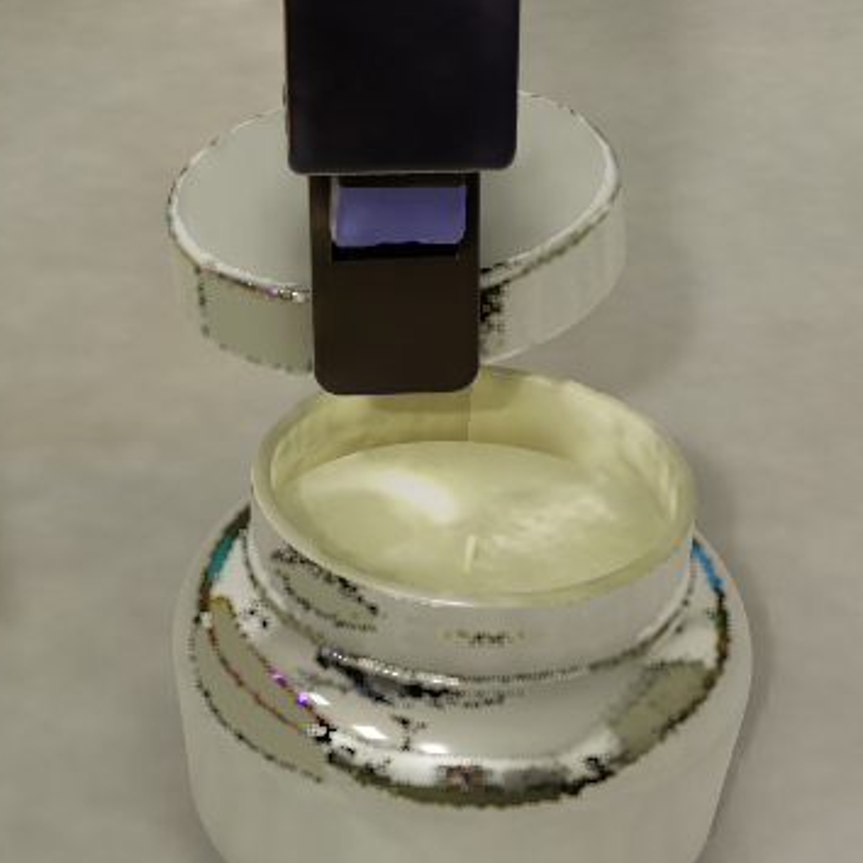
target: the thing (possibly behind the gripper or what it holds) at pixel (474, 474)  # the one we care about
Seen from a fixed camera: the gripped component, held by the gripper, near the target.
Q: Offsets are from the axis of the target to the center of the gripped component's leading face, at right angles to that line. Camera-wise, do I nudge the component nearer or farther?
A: nearer
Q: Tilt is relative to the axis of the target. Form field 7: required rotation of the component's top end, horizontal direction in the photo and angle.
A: Right, 8°
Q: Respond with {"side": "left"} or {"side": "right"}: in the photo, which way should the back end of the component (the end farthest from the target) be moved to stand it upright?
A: {"side": "right"}
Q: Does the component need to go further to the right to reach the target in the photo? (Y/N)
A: Y
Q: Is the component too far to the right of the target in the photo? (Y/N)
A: N
